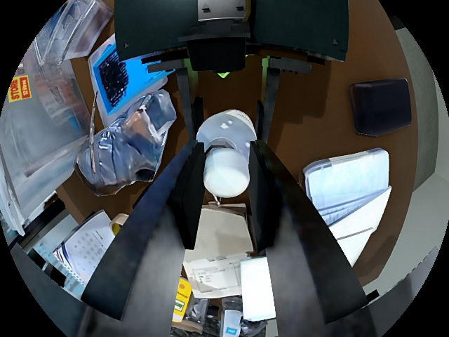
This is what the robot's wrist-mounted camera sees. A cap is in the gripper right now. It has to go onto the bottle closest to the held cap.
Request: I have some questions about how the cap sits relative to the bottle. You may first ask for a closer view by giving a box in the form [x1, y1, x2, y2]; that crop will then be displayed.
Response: [160, 110, 260, 210]
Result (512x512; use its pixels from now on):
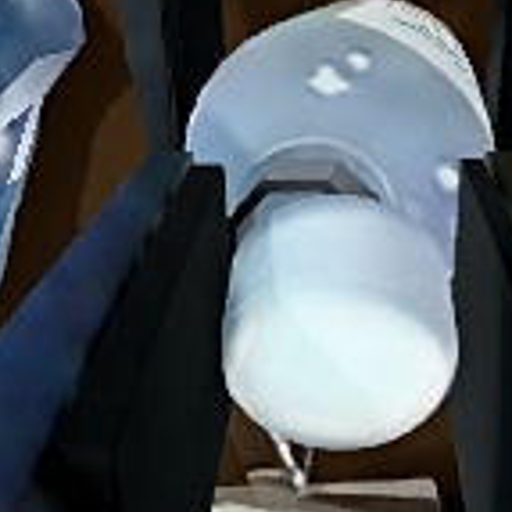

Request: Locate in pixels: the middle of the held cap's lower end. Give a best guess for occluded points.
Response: (339, 286)

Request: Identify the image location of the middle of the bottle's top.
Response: (298, 255)

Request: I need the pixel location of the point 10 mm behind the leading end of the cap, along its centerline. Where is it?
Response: (338, 357)

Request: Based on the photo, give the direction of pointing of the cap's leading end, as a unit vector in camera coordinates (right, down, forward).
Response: [0.02, -0.65, 0.76]

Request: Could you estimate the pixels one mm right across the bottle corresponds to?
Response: 9.5

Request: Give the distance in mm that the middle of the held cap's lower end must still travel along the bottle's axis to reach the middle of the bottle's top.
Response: 4.0 mm

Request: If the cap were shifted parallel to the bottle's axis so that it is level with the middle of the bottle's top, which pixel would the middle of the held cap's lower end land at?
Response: (343, 272)

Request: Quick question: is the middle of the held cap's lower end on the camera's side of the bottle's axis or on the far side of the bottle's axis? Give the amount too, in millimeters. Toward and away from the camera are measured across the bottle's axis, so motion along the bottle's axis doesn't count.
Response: 0.0 mm

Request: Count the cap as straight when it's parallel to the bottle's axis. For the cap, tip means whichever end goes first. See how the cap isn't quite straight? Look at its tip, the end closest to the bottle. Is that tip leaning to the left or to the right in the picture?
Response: Left

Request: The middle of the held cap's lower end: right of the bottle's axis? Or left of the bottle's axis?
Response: right

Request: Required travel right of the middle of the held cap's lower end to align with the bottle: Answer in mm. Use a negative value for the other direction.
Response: -5.0

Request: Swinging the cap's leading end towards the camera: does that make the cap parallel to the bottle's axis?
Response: no

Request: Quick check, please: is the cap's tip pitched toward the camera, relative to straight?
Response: Yes

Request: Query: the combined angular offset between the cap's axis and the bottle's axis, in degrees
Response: 18°
